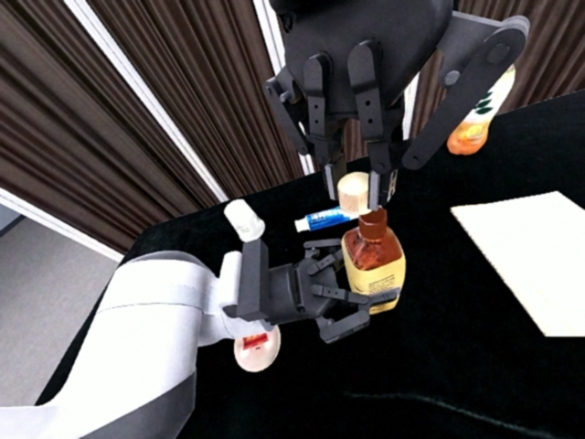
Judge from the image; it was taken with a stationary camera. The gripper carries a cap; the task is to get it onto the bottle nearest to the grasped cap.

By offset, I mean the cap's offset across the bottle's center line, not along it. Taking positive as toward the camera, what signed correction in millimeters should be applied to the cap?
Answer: +10.5 mm
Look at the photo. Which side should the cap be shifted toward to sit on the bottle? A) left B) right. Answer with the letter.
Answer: B
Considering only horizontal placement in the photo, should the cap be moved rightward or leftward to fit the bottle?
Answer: It should be moved rightward.
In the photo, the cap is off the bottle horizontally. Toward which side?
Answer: The left side
